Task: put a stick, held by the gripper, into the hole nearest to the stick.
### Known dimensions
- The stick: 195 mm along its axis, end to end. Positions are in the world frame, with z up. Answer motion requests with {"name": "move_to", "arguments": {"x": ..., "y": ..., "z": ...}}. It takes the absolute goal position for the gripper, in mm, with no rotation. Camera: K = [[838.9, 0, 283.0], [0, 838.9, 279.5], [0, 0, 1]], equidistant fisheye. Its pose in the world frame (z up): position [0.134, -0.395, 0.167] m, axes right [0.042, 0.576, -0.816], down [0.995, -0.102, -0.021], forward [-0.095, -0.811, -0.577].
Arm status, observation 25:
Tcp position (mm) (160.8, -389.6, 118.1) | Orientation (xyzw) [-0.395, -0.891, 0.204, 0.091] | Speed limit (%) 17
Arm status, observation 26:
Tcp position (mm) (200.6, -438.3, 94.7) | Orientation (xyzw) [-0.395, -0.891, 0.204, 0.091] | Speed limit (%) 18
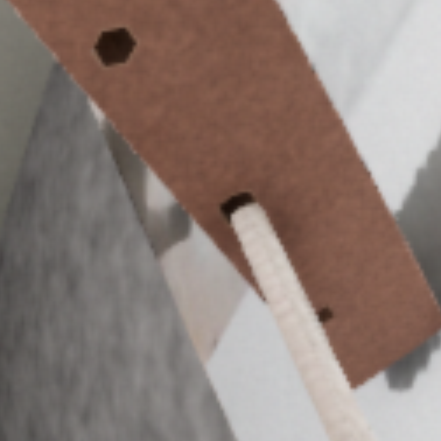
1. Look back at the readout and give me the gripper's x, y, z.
(200.6, -438.3, 94.7)

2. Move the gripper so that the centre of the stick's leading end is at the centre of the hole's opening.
{"name": "move_to", "arguments": {"x": 198.1, "y": -441.3, "z": 94.9}}

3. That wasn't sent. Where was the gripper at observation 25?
(160.8, -389.6, 118.1)

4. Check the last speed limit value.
18%
